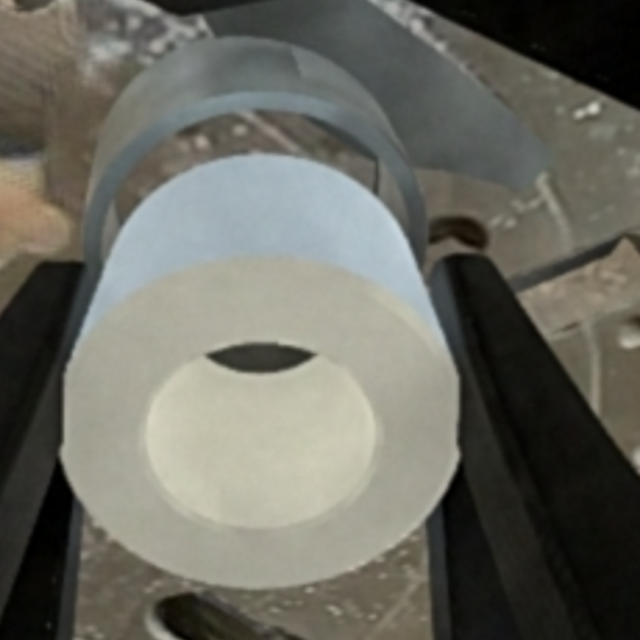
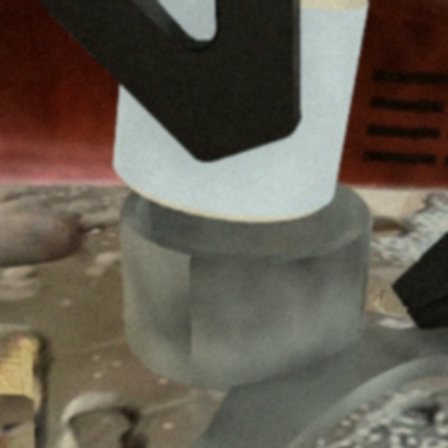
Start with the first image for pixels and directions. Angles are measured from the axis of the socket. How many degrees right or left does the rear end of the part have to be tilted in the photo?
3° right.
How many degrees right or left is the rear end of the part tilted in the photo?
3° left.
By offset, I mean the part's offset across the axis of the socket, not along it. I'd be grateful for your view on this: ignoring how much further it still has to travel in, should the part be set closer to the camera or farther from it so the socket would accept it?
closer
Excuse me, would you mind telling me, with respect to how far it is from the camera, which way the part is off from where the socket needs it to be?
Too far from the camera
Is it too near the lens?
No
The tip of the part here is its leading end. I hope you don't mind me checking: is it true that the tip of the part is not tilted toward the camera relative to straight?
Yes
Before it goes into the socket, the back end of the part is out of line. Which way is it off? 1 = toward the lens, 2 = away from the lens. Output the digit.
1
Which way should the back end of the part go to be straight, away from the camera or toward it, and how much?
Away from the camera, 7 degrees.
